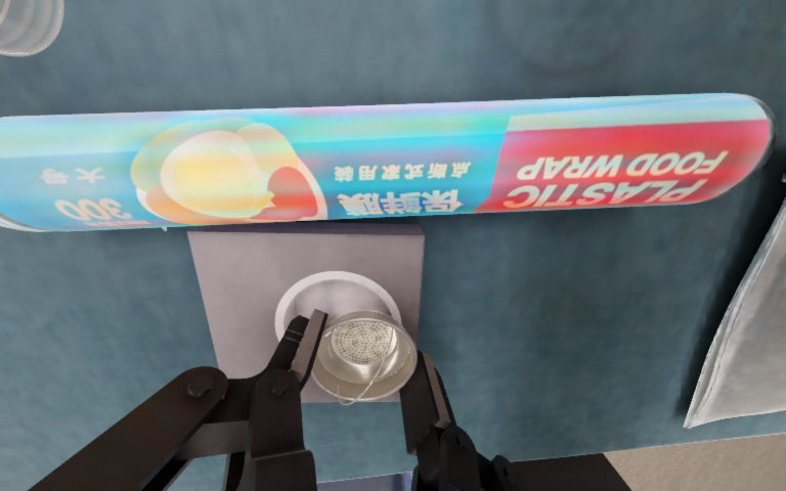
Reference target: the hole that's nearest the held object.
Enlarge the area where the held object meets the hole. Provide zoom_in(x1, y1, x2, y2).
zoom_in(240, 220, 480, 460)
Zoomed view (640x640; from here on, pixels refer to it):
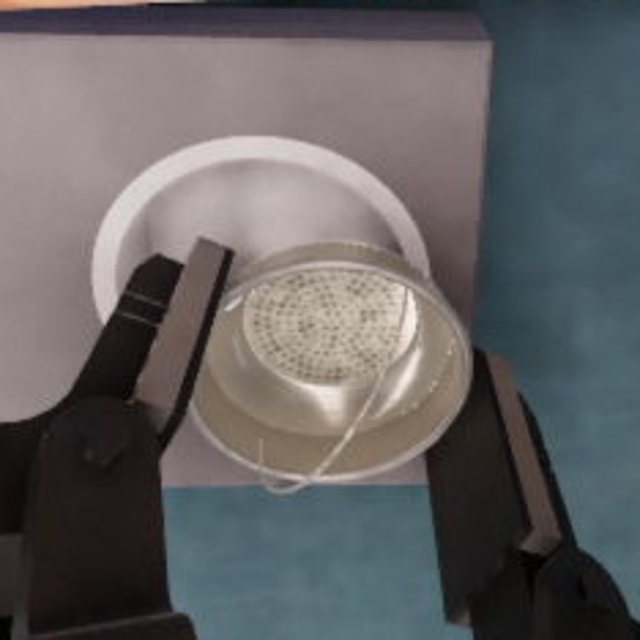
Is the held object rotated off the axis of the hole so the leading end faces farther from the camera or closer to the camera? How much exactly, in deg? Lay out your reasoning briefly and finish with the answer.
Leading end at [331, 320]
30 mm back along its center line: [326, 458]
If it were straight, that would be at [316, 451]
The difference has a component of 6.5 px farther from the camera
At about 5.05 px/mm, that's 6.5 / 5.05 = 1.3 mm
Its tail end leans asin(1.3 / 30) = 2° that way, so its leading end points closer to the camera
So: closer, 2 degrees
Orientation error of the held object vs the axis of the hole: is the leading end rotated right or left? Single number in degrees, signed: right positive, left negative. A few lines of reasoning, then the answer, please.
Leading end at [331, 320]
30 mm back along its center line: [326, 458]
If it were straight, that would be at [316, 451]
The difference has a component of 11.6 px right
At about 6.47 px/mm, that's 11.6 / 6.47 = 1.8 mm
Its tail end leans asin(1.8 / 30) = 3° that way, so its leading end points left
So: -3
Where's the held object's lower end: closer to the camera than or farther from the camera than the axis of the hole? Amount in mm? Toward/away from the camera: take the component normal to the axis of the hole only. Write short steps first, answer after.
Leading end at [331, 320], hole at [263, 290]
Gap along the axis ≈ 1.4 mm
Pushed straight in, it lands at [332, 315]
Its miss has a component of 13.9 px farther from the camera
Scale that way ≈ 4.23 px/mm
Offset = 13.9 / 4.23 = 3.3 mm
So: farther, 3.3 mm
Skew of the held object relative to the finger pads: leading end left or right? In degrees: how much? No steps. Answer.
left, 1 degree
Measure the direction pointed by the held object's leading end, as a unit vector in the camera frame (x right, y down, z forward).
[-0.08, -0.35, 0.93]
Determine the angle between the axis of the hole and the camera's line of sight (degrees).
38 degrees
